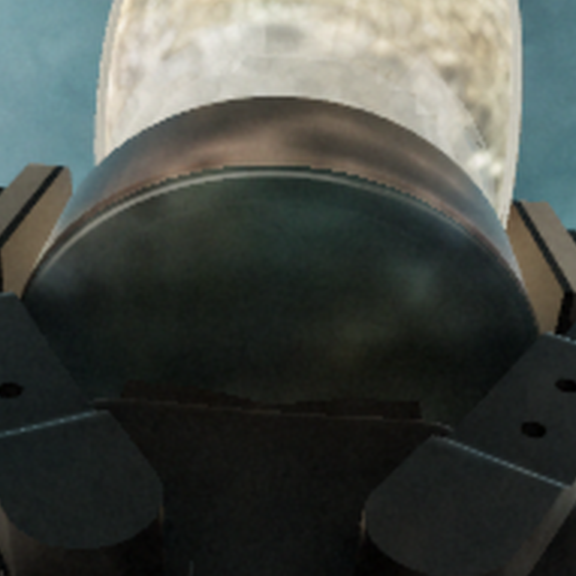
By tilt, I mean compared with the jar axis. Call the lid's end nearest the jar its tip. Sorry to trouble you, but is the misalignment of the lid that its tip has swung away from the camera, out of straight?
Yes
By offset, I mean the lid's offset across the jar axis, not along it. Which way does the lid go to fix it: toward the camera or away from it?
Toward the camera, 1 mm.
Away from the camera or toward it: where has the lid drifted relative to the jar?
Away from it
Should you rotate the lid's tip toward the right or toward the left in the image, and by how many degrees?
Toward the right, 3°
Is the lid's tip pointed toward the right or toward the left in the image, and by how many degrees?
Toward the left, 3°
